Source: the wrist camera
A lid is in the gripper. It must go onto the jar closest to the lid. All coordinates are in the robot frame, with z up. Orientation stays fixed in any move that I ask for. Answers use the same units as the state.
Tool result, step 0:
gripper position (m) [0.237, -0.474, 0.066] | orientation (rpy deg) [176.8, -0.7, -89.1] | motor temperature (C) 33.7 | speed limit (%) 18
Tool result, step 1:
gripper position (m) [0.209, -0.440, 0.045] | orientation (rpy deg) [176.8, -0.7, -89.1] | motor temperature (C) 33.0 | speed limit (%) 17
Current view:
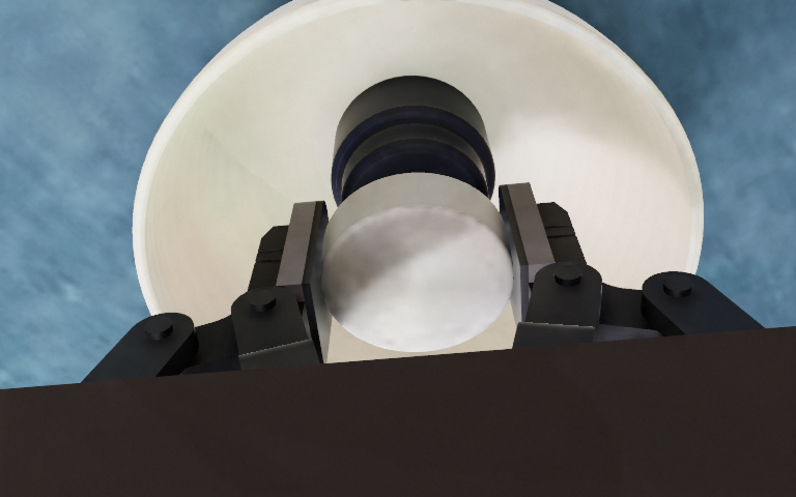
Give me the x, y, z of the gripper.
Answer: [0.209, -0.440, 0.045]
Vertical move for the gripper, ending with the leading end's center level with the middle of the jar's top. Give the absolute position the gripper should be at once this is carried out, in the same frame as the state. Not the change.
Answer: [0.209, -0.440, 0.030]
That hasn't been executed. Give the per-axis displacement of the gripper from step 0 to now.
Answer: [-0.028, 0.034, -0.021]
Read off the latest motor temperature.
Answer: 33.0 C
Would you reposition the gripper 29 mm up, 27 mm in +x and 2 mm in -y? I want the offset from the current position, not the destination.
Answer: [0.027, -0.002, 0.029]
